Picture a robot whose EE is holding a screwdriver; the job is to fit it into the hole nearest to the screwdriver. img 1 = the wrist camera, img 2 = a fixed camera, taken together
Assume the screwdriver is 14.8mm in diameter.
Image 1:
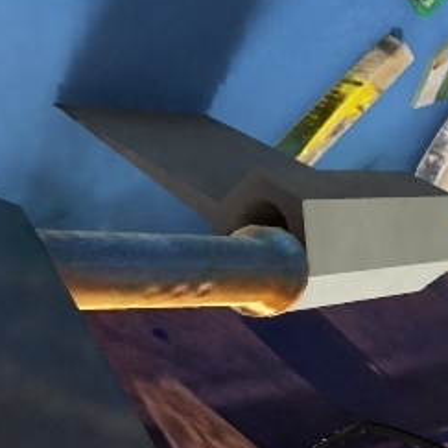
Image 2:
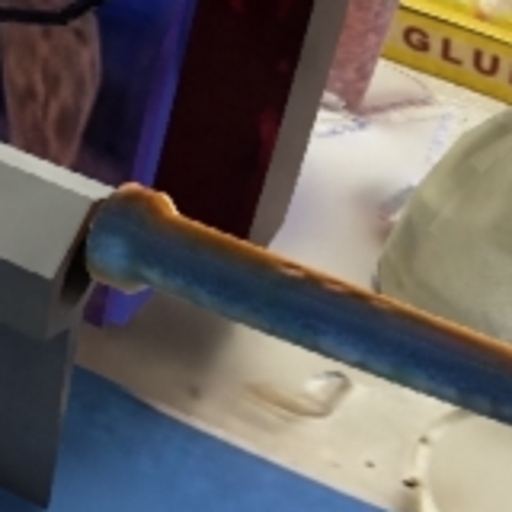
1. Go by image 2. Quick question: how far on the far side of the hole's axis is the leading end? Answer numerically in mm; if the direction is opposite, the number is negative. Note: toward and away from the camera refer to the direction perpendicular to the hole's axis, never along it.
-4

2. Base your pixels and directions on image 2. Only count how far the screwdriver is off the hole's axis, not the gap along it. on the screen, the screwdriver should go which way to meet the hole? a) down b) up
a

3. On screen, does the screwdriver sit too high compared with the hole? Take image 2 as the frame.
Yes

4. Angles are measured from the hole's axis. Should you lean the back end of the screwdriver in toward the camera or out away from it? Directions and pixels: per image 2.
away
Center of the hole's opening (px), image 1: (257, 241)
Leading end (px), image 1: (272, 270)
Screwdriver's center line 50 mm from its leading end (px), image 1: (84, 269)
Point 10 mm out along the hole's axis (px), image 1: (217, 244)
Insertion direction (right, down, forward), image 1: [0.74, 0.03, 0.67]
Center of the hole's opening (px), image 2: (84, 265)
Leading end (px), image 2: (109, 229)
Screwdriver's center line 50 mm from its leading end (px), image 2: (438, 358)
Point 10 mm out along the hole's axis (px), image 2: (145, 291)
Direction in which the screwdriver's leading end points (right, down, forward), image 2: [-0.81, -0.28, 0.52]
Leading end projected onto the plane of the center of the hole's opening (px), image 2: (95, 223)
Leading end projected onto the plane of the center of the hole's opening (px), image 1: (281, 269)

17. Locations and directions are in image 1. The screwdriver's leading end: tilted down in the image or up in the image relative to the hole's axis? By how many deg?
Down, 3°
